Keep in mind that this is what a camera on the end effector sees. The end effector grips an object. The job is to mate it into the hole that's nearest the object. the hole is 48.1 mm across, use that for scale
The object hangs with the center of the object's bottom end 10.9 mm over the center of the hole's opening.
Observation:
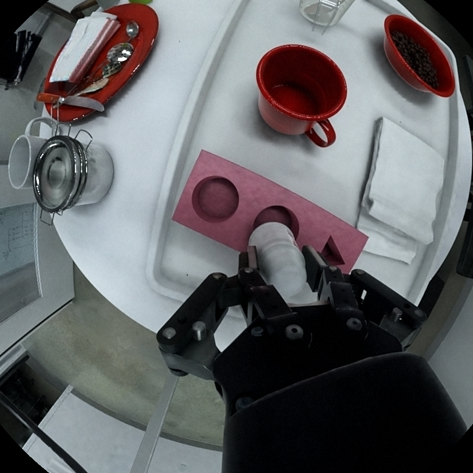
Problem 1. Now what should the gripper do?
Swing the object's tail end 2° left and 6° toward the top of the picture, pivoting on its leading end. Shift the object 5.6 mm right and 13.3 mm toward the top of the picture. Then slide it straight in.
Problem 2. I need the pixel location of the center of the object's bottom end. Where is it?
(271, 244)
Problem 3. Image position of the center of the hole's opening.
(276, 228)
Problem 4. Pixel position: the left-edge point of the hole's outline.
(252, 228)
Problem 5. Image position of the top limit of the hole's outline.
(277, 205)
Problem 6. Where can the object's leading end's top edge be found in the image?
(273, 221)
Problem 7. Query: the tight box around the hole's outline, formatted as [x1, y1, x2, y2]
[252, 205, 299, 251]
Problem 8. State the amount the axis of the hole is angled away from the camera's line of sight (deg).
14
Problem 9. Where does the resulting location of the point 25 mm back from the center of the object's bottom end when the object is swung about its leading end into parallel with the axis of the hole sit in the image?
(275, 251)
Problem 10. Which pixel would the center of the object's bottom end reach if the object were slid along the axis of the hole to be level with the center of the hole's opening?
(270, 241)
